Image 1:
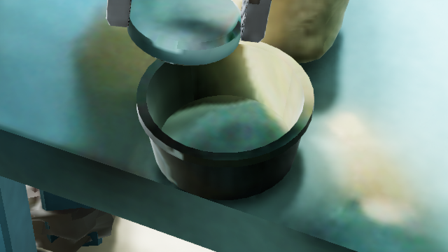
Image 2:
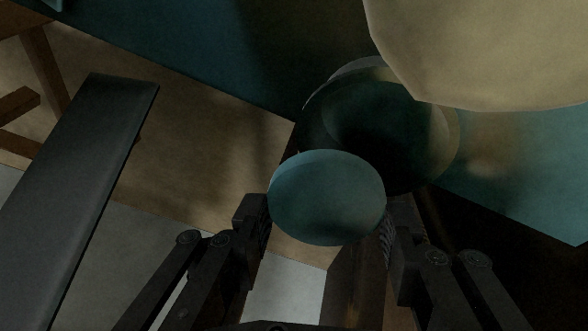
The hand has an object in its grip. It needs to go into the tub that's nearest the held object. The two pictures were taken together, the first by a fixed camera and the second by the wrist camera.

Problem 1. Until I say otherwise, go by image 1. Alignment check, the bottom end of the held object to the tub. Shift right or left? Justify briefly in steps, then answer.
Leading end at [183, 33], tub at [225, 95]
Gap along the axis ≈ 32.6 mm
Pushed straight in, it lands at [185, 94]
Its miss has a component of 39.9 px left
Scale that way ≈ 2.47 px/mm
Offset = 39.9 / 2.47 = 16.2 mm
Final answer: Right
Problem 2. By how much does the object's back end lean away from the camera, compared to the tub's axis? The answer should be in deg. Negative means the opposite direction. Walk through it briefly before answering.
If it were straight, the object would be seen about 49° from end-on
It's seen about 53° from end-on
Its back end leans 53 - 49 = 4° away from the camera, so its leading end points toward the camera
Final answer: 4
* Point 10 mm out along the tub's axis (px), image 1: [225, 77]
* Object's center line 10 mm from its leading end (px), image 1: [186, 12]
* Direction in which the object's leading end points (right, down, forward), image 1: [-0.13, 0.75, 0.65]
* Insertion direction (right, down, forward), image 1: [0.00, 0.70, 0.71]
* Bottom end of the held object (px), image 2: [325, 191]
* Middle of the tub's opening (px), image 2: [371, 145]
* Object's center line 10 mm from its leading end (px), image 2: [324, 210]
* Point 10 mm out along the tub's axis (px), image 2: [370, 159]
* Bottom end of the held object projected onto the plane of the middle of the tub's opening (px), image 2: [336, 141]
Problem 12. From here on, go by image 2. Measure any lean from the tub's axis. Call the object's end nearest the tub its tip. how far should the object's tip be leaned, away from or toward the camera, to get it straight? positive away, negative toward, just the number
-5°
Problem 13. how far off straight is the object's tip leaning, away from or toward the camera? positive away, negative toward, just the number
+5°
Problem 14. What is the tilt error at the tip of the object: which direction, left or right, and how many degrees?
Left, 7°
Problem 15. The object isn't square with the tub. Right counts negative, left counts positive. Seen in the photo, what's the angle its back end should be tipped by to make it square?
7°
